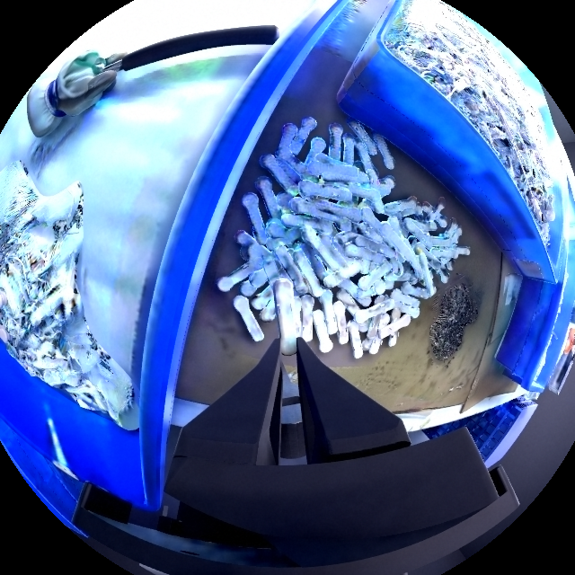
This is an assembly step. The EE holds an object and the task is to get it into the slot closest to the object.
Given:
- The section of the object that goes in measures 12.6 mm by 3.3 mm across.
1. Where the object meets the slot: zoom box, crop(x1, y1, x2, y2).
crop(200, 250, 400, 450)
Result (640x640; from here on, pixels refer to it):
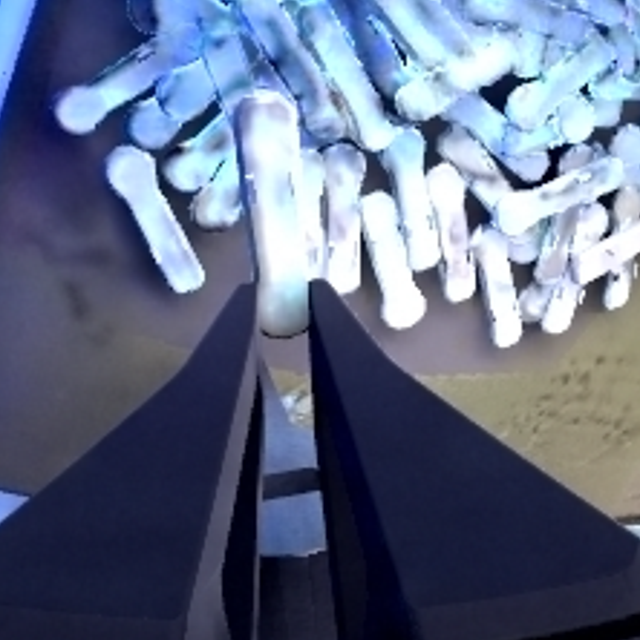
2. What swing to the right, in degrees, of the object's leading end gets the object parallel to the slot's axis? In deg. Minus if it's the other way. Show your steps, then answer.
Leading end at (287, 337)
30 mm back along its center line: (268, 164)
If it were straight, that would be at (270, 165)
The difference has a component of 1.4 px to the left
At about 6.58 px/mm, that's 1.4 / 6.58 = 0.2 mm
Its back end leans asin(0.2 / 30) = 0° that way
So: 0
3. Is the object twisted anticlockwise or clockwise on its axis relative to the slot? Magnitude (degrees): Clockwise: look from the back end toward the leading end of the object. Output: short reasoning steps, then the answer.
Across its leading end, its midline runs from (264, 340) to (309, 333)
Matched to the slot, that would run from (264, 341) to (309, 333)
So it's rolled about 2° clockwise
So: Clockwise, 2 degrees
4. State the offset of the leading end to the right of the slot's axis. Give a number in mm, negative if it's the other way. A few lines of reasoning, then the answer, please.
Leading end at (287, 337), slot at (279, 485)
Gap along the axis ≈ 32.1 mm
Pushed straight in, it lands at (301, 481)
Its miss has a component of 22.2 px to the right
Scale that way ≈ 5.39 px/mm
Offset = 22.2 / 5.39 = 4.1 mm
So: 4.1
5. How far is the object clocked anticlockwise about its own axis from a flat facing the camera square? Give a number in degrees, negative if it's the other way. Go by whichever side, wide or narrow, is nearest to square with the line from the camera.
6
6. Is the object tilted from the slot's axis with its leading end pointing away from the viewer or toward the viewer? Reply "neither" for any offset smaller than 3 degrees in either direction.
neither
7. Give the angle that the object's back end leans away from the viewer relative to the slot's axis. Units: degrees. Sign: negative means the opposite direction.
1
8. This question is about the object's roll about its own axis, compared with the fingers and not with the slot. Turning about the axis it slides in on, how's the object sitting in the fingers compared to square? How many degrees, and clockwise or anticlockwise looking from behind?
8 degrees anticlockwise
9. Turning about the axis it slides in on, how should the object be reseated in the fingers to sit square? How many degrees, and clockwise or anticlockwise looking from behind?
8 degrees clockwise
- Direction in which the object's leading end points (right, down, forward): [0.10, 0.98, 0.20]
